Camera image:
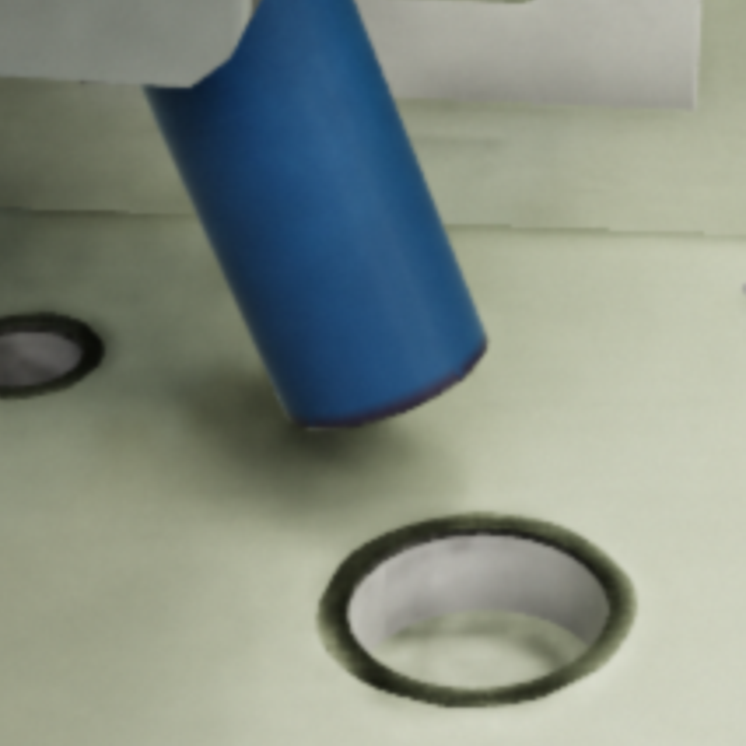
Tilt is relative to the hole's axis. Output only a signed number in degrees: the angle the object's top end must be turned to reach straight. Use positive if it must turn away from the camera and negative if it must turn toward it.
-11

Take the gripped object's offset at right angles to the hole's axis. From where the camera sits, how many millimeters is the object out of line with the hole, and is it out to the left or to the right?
6.2 mm, to the left

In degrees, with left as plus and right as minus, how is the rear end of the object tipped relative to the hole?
+20°

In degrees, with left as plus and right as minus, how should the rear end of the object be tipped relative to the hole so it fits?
-20°

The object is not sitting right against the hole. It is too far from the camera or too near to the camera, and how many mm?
Too far from the camera, by 13.1 mm.

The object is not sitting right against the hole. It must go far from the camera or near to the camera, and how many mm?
Near to the camera, by 13.1 mm.

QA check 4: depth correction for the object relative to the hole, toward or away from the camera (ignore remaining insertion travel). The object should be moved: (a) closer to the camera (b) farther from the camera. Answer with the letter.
a
